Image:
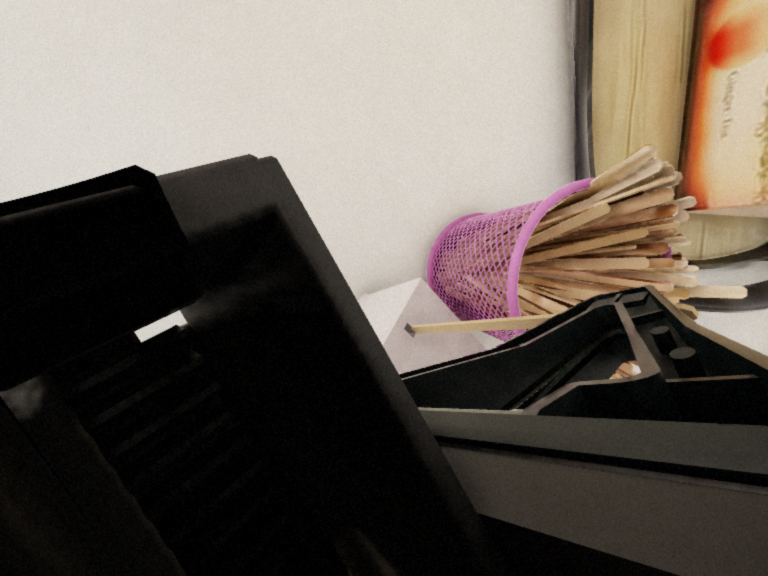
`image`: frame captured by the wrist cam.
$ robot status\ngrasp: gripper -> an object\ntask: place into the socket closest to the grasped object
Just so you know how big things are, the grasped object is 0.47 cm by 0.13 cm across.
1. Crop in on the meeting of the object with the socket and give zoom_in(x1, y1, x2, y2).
zoom_in(370, 260, 470, 360)
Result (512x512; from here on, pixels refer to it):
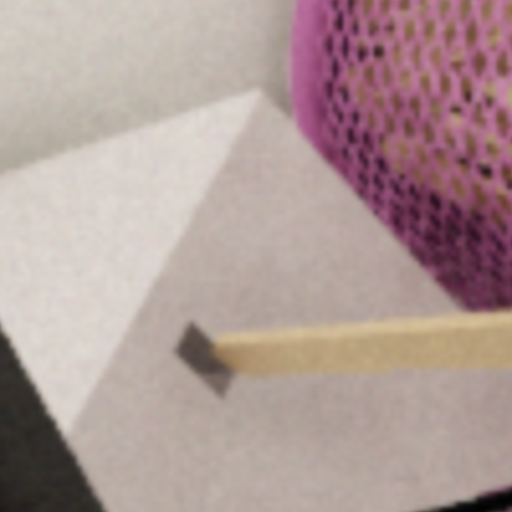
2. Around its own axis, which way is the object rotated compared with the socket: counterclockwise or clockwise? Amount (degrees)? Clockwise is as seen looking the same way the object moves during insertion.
Hard to tell from this view: probably between 23° clockwise and 10° counterclockwise. A closer look or another angle would help.
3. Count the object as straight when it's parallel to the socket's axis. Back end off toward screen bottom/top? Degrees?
Toward screen bottom, 3°
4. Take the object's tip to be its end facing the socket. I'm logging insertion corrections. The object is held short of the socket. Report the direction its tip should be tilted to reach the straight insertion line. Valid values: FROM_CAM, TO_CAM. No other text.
TO_CAM
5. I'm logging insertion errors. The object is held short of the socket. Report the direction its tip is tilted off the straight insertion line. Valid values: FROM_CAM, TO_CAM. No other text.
FROM_CAM
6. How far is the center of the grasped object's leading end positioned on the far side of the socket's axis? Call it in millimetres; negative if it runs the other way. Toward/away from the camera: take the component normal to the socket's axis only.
-3
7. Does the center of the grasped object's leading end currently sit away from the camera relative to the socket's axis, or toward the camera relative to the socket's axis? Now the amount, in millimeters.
Toward, 3 mm
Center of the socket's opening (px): (206, 360)
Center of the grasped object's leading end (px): (225, 356)
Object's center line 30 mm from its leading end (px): (430, 343)
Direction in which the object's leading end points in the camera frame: [-0.46, 0.13, 0.88]
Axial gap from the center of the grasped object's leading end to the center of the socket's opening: 6 mm
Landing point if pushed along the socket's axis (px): (185, 363)
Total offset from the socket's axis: 3 mm
